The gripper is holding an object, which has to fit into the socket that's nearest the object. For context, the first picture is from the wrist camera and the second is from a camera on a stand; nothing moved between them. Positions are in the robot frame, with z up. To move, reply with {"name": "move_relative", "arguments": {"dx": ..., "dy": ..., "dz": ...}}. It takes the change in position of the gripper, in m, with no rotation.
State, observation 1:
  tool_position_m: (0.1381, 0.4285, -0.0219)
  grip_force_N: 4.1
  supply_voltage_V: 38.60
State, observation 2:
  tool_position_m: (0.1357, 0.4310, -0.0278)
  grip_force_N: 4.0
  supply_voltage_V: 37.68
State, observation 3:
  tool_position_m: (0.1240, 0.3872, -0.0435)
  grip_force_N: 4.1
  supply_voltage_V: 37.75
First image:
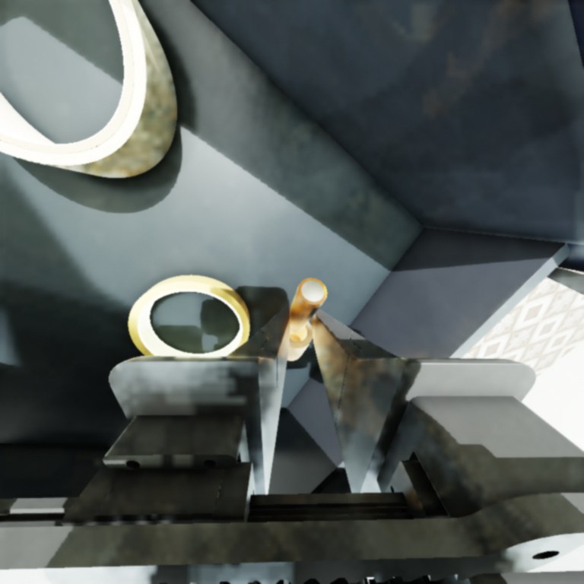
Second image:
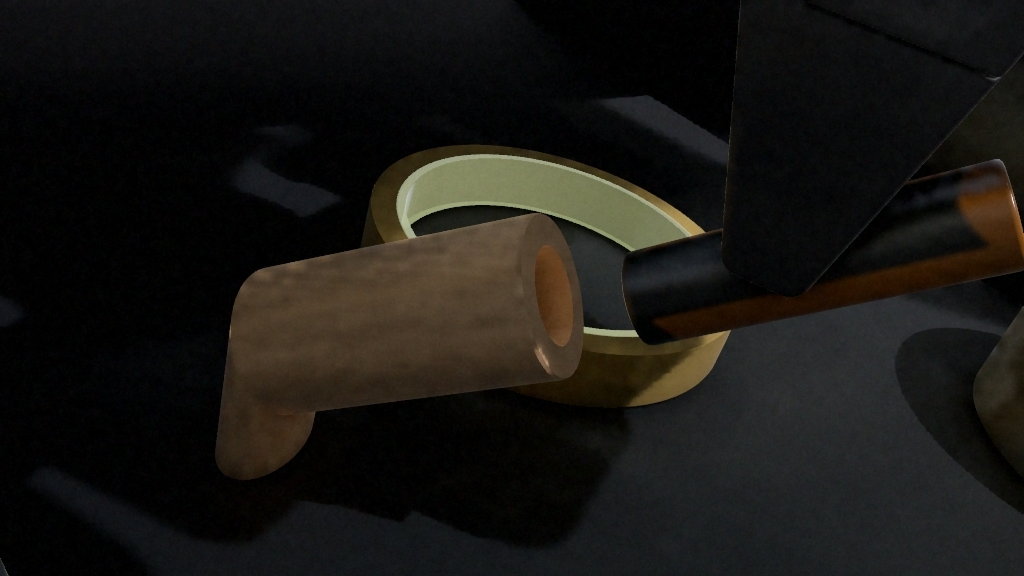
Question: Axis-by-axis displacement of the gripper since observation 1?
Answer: (-0.0141, -0.0413, -0.0216)

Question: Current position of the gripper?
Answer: (0.1240, 0.3872, -0.0435)
